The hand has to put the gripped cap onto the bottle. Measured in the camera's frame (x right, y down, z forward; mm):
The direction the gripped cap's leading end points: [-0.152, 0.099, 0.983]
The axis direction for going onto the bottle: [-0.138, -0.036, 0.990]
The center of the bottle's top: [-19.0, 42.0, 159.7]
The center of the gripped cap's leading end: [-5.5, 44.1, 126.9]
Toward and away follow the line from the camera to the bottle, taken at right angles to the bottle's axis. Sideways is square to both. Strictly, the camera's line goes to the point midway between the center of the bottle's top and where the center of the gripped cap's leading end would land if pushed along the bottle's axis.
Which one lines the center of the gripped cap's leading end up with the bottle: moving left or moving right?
Left
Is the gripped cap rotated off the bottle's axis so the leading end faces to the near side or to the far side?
Far side
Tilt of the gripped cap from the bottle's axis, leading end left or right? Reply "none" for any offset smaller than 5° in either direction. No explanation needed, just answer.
none
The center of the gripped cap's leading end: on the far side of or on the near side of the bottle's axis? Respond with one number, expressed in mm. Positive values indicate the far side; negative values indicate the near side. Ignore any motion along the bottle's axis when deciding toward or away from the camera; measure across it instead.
2
